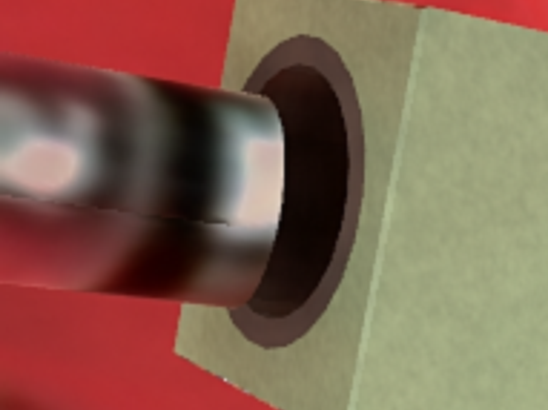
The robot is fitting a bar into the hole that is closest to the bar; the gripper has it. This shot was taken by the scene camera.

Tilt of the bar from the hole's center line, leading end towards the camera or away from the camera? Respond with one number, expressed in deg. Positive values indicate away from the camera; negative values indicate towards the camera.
-9
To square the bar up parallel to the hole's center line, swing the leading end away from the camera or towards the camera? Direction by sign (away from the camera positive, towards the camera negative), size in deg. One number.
9
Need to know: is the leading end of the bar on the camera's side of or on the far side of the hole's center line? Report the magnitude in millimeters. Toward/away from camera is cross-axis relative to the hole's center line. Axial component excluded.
0 mm
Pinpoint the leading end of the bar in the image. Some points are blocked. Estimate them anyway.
[247, 201]
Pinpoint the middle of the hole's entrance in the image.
[283, 191]
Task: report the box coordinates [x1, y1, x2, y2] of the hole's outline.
[224, 63, 349, 319]
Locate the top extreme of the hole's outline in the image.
[300, 63]
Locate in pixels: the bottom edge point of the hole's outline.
[266, 319]
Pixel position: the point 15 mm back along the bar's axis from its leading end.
[104, 181]
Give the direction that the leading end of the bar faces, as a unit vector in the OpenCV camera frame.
[0.84, 0.12, 0.53]
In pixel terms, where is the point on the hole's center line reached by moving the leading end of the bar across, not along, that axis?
[248, 186]
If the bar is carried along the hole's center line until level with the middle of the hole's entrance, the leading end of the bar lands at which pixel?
[282, 206]
